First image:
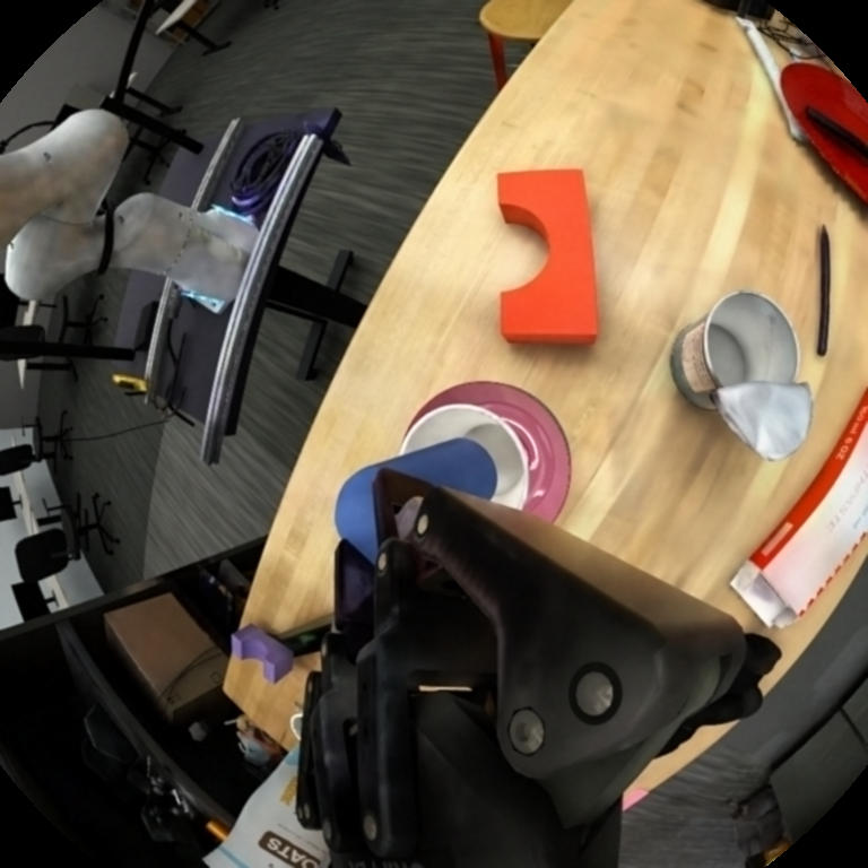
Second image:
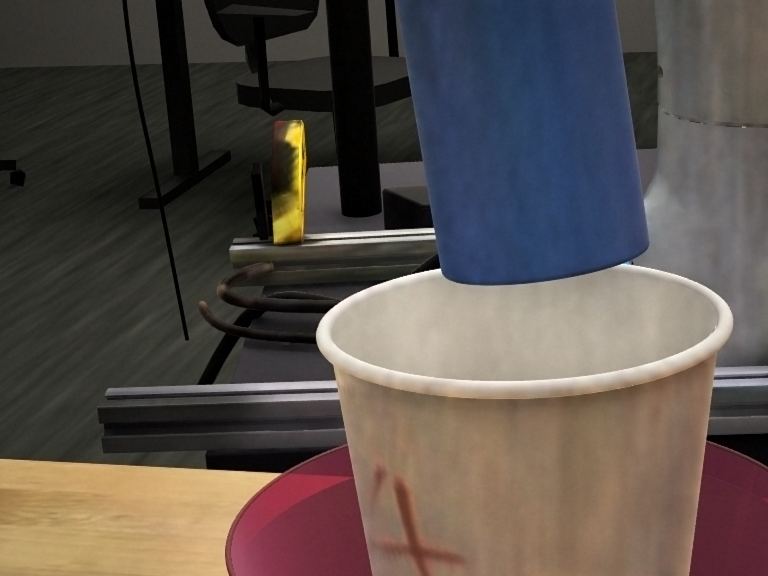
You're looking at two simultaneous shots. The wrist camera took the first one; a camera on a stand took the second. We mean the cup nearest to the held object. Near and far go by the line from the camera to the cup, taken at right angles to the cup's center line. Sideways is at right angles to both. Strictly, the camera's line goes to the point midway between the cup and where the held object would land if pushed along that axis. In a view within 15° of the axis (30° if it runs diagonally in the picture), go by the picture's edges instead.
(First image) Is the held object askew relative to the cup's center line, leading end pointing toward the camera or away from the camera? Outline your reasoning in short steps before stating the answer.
If it were straight, the held object would be seen about 18° from end-on
It's seen about 26° from end-on
Its back end leans 26 - 18 = 8° away from the camera, so its leading end points toward the camera
=> Toward
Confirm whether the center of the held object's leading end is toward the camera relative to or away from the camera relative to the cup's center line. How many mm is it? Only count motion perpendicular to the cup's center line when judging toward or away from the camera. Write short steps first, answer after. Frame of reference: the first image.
The first image: leading end at [461, 475], cup at [459, 477]
The second image: leading end at [545, 261], cup at [522, 314]
Let g be the gap along the axis, d the offset away from the first image's camera, and s the offset downward in the first image
s ≈ -0.5 mm
In the first image it looks -1.7 mm out along the axis: 0.32 g + 0.95 d = -1.7
In the second image it looks 10.2 mm out along the axis: 0.95 g + 0.2 d - 0.24 s = 10.2
Solving: g = 11.8 mm, d = -5.8 mm
=> 5.8 mm toward
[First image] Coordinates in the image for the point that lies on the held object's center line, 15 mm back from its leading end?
[449, 481]
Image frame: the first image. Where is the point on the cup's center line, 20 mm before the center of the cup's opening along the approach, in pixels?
[448, 483]
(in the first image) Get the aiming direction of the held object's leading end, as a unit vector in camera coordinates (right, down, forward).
[0.45, -0.11, 0.88]
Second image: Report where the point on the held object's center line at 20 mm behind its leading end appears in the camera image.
[531, 158]
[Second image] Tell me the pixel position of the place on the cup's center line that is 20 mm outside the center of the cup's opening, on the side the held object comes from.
[519, 216]
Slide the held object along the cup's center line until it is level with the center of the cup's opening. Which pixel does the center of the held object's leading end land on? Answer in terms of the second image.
[547, 319]
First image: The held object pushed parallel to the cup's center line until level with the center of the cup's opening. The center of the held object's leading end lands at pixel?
[467, 472]
